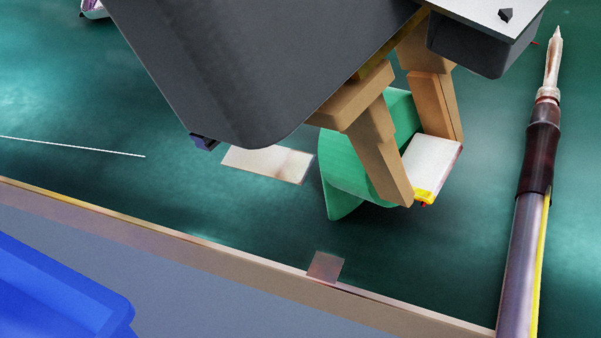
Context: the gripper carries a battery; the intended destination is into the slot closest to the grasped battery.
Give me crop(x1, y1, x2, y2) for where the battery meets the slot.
crop(330, 100, 460, 230)
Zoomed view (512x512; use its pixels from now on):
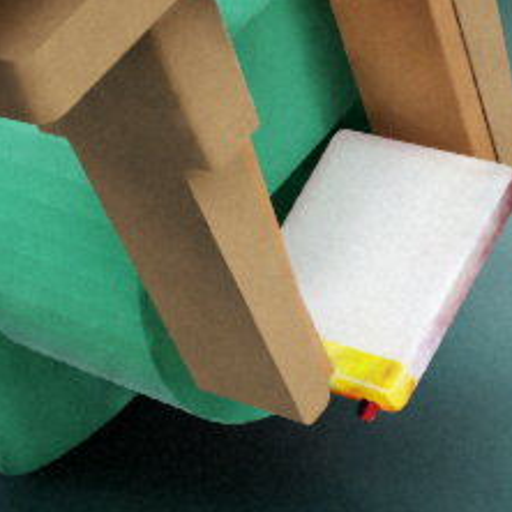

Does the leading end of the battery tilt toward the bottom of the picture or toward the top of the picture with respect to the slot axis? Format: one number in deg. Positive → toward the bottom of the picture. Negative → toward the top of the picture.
+1

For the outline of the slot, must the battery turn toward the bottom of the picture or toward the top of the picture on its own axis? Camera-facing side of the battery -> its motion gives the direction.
Up

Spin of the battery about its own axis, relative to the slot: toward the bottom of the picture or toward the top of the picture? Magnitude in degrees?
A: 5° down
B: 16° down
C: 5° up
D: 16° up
B

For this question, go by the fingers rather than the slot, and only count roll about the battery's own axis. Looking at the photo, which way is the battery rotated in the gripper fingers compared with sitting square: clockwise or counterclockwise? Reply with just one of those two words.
counterclockwise

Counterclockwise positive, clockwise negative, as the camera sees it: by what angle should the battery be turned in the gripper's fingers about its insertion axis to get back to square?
-17°

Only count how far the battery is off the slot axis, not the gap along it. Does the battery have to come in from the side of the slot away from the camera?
No

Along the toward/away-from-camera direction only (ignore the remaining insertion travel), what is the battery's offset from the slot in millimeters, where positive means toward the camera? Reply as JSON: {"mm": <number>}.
{"mm": 1}
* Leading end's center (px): [280, 240]
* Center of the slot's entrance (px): [295, 204]
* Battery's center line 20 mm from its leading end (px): [446, 291]

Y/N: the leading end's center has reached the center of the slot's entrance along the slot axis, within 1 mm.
Yes
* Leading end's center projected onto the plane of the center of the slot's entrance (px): [276, 239]
